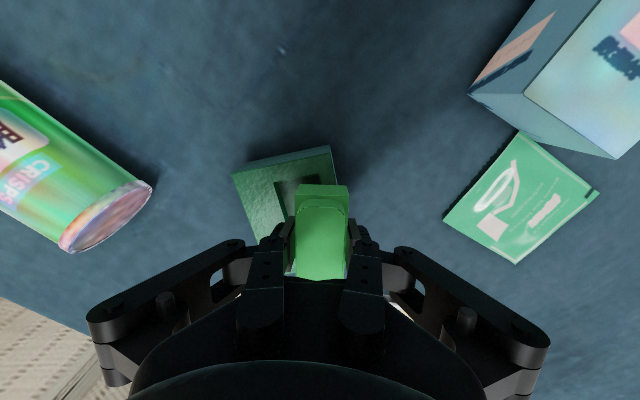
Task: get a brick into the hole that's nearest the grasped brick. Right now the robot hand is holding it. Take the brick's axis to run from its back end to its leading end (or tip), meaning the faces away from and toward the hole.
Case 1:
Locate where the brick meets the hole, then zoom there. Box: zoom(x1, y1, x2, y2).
zoom(240, 120, 430, 310)
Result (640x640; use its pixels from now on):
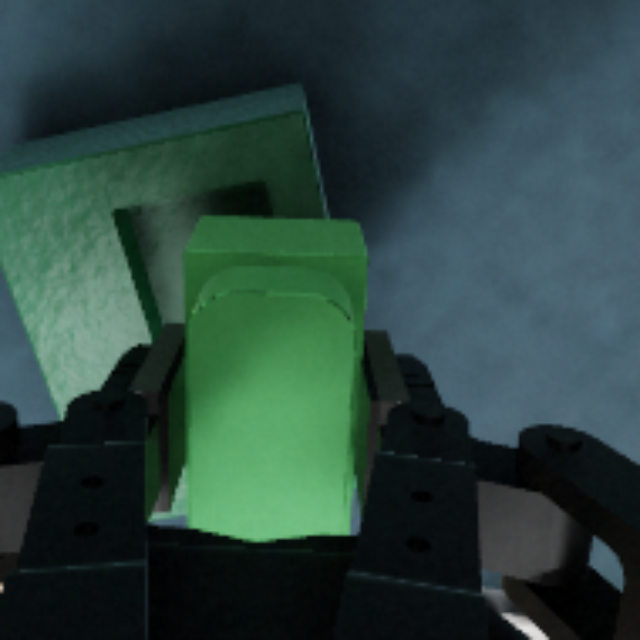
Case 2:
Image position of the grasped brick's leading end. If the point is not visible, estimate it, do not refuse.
(275, 362)
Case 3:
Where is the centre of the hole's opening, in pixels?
(223, 327)
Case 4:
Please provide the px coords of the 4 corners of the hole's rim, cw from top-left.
(110, 210), (265, 178), (322, 431), (187, 454)
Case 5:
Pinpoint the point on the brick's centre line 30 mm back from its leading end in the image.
(269, 438)
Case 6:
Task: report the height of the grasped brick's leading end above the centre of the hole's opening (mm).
18.9 mm
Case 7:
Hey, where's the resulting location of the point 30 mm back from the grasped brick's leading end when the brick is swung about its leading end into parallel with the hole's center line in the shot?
(272, 448)
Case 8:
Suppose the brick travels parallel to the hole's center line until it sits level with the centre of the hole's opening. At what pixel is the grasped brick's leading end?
(276, 322)
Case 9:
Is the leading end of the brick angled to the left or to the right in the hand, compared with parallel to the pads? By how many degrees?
0°
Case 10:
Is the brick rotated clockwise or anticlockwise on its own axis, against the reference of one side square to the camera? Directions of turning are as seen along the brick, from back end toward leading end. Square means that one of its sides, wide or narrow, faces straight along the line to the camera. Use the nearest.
anticlockwise
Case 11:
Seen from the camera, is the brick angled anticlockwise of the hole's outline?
No
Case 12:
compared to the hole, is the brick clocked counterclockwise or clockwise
clockwise
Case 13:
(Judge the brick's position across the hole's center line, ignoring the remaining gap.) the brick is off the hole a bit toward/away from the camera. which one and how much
toward, 2.9 mm
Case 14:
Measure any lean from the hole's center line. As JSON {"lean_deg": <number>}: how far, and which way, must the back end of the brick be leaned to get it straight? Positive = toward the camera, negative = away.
{"lean_deg": -4}
